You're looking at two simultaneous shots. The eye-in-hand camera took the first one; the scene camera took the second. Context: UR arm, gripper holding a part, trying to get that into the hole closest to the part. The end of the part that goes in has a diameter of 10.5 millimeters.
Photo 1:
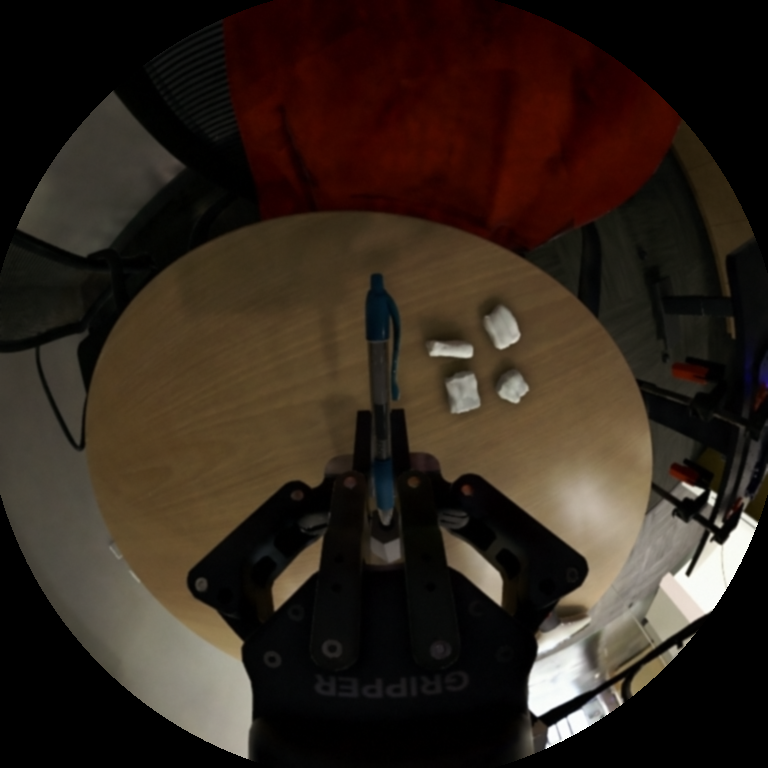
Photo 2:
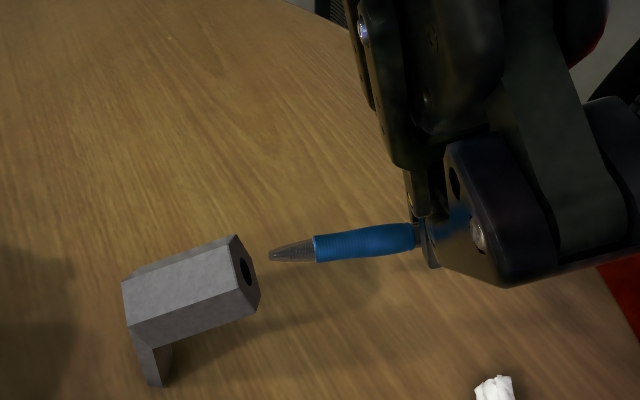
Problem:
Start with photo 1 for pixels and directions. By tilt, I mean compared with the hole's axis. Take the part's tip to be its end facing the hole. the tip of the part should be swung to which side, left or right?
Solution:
right
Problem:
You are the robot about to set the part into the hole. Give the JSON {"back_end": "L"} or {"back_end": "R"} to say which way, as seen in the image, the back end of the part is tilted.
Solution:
{"back_end": "R"}
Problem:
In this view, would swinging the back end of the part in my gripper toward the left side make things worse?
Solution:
No
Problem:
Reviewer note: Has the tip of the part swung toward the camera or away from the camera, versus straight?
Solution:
The tip has swung 14.0° toward the camera.
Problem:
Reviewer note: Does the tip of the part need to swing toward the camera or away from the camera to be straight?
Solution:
The tip needs to swing 14.0° away from the camera.
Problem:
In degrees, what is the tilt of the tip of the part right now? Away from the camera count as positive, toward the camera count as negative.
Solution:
-14.0°
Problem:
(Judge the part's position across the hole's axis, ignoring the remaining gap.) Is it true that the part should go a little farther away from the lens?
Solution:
Yes
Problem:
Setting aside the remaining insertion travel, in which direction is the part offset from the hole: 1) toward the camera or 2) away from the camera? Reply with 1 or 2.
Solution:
1
